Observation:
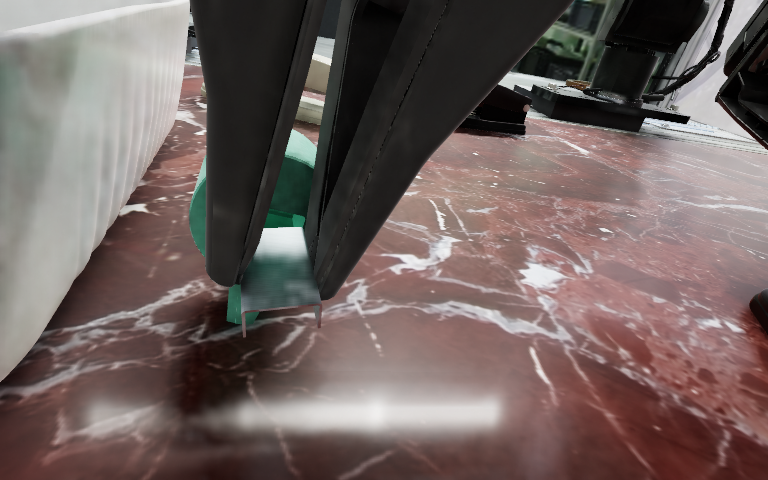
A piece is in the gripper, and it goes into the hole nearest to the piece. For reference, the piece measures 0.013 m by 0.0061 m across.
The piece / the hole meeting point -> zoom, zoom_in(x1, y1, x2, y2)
zoom_in(170, 130, 360, 320)
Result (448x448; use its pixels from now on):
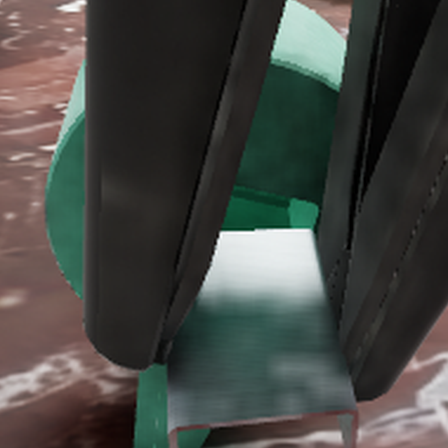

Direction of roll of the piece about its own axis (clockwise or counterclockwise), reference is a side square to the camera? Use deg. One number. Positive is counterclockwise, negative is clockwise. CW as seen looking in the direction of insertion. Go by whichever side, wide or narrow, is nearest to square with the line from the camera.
-6

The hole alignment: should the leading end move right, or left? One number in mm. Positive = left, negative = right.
0.3

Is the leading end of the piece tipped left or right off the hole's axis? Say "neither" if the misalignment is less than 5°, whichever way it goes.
neither

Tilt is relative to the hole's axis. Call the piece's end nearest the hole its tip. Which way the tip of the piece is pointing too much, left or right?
It points too much to the left.

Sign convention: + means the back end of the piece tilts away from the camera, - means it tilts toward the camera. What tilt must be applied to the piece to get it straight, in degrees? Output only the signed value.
-5

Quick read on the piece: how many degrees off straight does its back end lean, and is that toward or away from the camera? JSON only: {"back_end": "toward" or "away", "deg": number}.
{"back_end": "away", "deg": 5}

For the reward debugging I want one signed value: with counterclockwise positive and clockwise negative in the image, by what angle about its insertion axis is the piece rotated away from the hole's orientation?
15°

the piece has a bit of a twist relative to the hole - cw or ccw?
ccw

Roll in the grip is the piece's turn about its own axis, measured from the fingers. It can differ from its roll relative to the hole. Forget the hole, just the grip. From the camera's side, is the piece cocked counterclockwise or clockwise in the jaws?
counterclockwise

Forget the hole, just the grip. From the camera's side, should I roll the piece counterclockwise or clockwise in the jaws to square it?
clockwise

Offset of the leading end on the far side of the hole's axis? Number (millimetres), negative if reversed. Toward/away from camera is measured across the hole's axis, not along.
-1.7

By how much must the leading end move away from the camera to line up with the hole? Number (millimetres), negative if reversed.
1.7
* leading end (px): [240, 259]
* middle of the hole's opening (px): [235, 223]
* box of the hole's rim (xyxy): [147, 169, 321, 272]
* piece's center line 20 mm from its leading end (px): [262, 417]
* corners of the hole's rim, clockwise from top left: [166, 169], [321, 205], [298, 272], [147, 242]
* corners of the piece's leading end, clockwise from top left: [162, 234], [315, 228], [312, 282], [166, 291]
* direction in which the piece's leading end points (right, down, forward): [-0.29, -0.58, 0.76]
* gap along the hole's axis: 9.8 mm
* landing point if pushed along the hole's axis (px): [237, 208]
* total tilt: 5°
